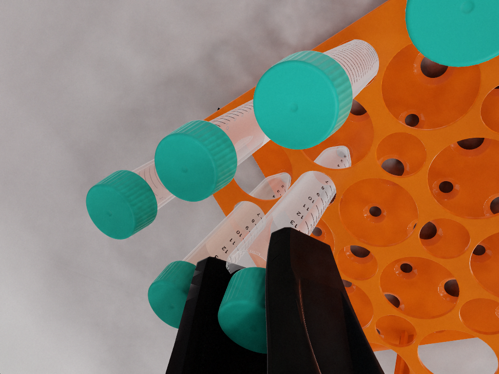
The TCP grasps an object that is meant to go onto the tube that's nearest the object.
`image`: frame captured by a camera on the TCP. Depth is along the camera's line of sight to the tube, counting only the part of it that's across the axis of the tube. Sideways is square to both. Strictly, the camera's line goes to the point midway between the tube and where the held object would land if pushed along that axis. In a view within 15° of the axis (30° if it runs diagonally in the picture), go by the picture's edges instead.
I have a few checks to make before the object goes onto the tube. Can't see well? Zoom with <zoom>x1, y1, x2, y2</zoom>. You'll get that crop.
<zoom>170, 190, 340, 360</zoom>
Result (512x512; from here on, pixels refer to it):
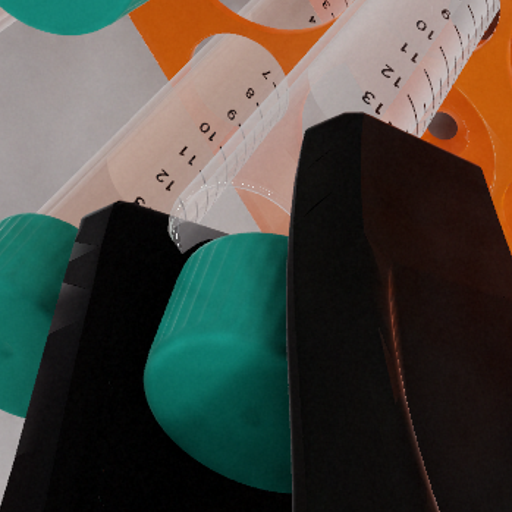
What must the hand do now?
Tilt the object's rear end 8.8 deg to the left and 5.0 deg nearer to the camera, pivoting on its leading end. Move the object 7 mm to the left. Then slide it straight on.
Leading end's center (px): (289, 318)
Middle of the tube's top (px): (245, 253)
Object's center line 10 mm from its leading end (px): (255, 407)
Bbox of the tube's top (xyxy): [168, 178, 327, 326]
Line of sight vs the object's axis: 51.0 deg
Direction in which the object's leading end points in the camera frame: [0.32, -0.53, 0.78]
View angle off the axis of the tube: 43.9 deg
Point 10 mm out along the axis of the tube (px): (197, 318)
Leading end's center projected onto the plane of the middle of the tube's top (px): (305, 293)
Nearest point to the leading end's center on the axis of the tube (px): (227, 277)
